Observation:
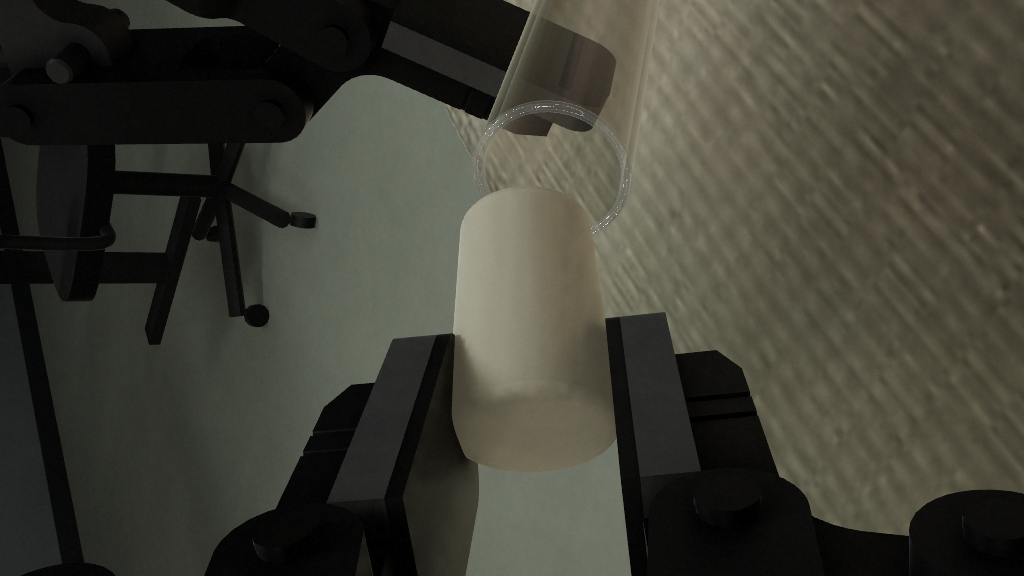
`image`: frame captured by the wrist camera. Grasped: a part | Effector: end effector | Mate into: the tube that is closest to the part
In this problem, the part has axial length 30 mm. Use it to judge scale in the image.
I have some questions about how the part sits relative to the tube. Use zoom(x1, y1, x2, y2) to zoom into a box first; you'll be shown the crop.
zoom(340, 40, 810, 510)
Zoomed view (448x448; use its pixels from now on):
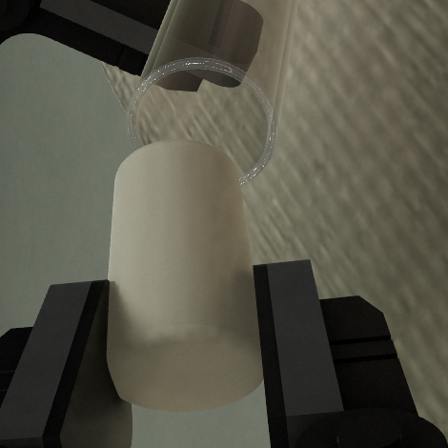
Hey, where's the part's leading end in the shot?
(176, 175)
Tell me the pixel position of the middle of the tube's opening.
(201, 131)
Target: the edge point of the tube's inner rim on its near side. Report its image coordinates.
(218, 72)
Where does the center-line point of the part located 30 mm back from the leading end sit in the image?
(185, 378)
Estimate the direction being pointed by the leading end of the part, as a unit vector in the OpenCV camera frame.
[-0.02, -0.81, 0.59]
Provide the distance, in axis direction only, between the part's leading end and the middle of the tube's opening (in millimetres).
4.0 mm
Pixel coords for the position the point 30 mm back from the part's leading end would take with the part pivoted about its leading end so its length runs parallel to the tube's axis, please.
(133, 321)
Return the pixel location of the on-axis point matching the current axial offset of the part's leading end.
(196, 146)
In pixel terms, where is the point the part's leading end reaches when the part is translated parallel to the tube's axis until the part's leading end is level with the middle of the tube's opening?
(181, 160)
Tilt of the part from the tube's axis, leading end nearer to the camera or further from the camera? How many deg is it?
Nearer, 16 deg
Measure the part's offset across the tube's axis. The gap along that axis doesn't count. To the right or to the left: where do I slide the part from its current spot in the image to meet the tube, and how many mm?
To the right, 1.4 mm
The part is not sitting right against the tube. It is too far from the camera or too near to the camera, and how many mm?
Too far from the camera, by 5.2 mm.
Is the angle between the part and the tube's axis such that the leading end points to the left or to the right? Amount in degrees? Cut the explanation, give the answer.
Left, 14 deg
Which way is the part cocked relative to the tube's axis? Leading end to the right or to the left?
Left
